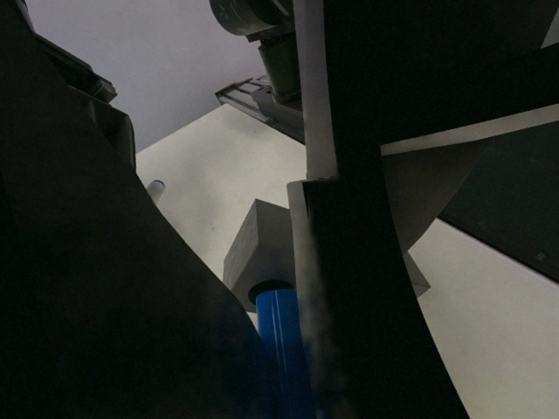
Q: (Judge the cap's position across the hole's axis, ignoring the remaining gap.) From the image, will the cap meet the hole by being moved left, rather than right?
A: Yes
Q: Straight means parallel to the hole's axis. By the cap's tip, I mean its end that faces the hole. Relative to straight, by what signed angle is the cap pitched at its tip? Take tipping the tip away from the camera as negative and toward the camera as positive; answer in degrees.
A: +18°
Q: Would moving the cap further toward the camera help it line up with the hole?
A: No
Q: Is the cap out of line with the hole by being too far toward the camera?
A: Yes
